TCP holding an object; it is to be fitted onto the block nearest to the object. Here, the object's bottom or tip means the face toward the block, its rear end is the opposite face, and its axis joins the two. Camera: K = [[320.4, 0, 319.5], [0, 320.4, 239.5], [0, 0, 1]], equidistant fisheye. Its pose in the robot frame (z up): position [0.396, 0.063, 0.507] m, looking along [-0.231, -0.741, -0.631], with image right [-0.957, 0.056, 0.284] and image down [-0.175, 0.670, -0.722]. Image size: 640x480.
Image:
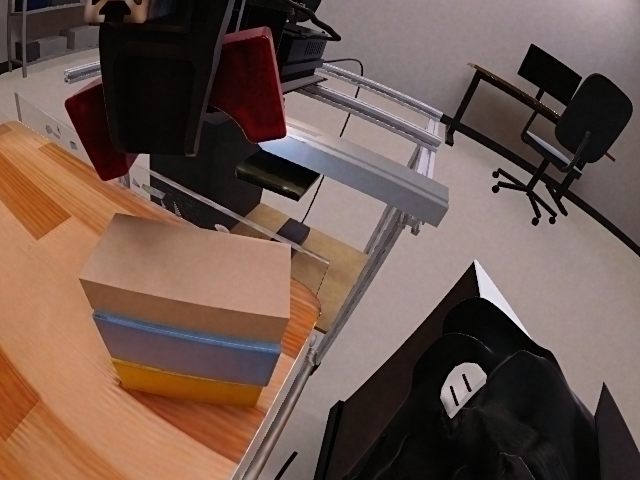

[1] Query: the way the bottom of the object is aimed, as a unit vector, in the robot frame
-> [-0.38, -0.03, -0.92]

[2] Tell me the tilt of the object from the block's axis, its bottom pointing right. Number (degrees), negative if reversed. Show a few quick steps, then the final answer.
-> Bottom at (194, 139)
10 mm back along its center line: (185, 111)
If it were straight, that would be at (197, 110)
The difference has a component of 11.9 px left
At about 3.14 px/mm, that's 11.9 / 3.14 = 3.8 mm
Its rear end leans asin(3.8 / 10) = 22° that way, so its bottom points right
So: 22

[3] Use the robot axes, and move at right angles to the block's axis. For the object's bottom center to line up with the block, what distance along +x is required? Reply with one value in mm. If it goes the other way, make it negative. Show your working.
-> Move right ≈ 0.3 mm, along [-0.97, -0.23, 0.00]
Move to the far side ≈ -33.3 mm, along [0.23, -0.97, 0.00]
x: 0.3 × -0.97 + -33.3 × 0.23 = -8.0 mm
So: -8.0

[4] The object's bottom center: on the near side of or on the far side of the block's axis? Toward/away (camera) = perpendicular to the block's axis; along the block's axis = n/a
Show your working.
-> Bottom at (194, 139), block at (189, 260)
Gap along the axis ≈ 21.1 mm
Pushed straight on, it lands at (190, 191)
Its miss has a component of 67.6 px to the far side
Scale that way ≈ 2.03 px/mm
Offset = 67.6 / 2.03 = 33.3 mm
So: Far side

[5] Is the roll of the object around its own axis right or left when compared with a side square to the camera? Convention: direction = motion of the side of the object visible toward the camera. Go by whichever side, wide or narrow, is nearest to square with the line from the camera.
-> Left

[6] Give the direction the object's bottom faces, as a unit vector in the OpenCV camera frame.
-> [0.10, 0.72, 0.69]

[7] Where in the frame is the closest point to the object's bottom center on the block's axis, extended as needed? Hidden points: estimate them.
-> (190, 200)

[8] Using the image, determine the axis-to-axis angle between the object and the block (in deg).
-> 23°
